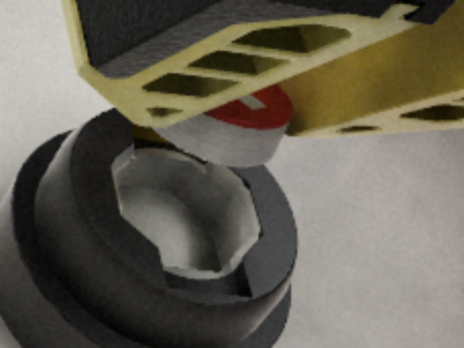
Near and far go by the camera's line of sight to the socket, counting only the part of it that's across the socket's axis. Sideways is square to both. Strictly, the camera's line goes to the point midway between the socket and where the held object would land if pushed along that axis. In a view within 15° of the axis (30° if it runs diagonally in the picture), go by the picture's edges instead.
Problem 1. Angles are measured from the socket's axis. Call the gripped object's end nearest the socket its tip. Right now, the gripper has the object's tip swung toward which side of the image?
Right
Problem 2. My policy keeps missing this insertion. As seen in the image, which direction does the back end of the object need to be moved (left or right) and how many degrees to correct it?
Right, 11 degrees
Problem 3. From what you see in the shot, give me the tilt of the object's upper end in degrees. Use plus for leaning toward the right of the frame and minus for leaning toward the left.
-11°
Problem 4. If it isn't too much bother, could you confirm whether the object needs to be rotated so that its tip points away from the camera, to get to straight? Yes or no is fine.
Yes
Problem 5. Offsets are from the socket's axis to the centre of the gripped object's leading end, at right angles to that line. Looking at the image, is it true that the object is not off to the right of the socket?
Yes
